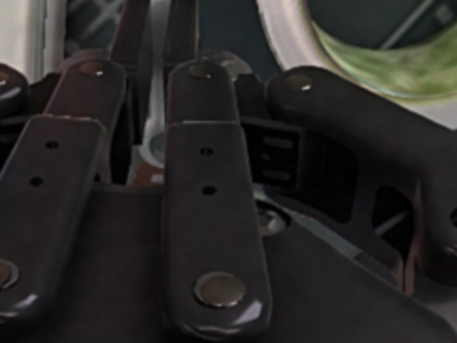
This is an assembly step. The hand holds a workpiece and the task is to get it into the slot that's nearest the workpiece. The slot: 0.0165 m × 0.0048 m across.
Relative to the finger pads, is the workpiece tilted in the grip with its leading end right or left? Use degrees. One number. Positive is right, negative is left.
0
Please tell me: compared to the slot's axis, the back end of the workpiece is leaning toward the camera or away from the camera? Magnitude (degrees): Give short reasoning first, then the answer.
Leading end at [166, 164]
30 mm back along its center line: [163, 78]
If it were straight, that would be at [163, 71]
The difference has a component of 6.1 px toward the camera
At about 1.15 px/mm, that's 6.1 / 1.15 = 5.3 mm
Its back end leans asin(5.3 / 30) = 10° that way, so its leading end points away from the camera
So: toward, 10°
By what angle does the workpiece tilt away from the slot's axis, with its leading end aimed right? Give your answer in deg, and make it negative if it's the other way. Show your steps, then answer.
Leading end at [166, 164]
30 mm back along its center line: [163, 78]
If it were straight, that would be at [163, 71]
The difference has a component of 0.2 px right
At about 3.63 px/mm, that's 0.2 / 3.63 = 0.1 mm
Its back end leans asin(0.1 / 30) = 0° that way
So: 0
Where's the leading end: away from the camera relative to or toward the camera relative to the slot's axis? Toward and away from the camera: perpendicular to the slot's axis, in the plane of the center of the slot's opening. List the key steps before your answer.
Leading end at [166, 164], slot at [181, 178]
Gap along the axis ≈ 10.8 mm
Pushed straight in, it lands at [167, 195]
Its miss has a component of 16.1 px toward the camera
Scale that way ≈ 1.52 px/mm
Offset = 16.1 / 1.52 = 10.6 mm
So: toward
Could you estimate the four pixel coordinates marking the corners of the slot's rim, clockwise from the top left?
[155, 174], [207, 175], [207, 182], [154, 181]
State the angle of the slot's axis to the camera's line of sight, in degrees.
61°
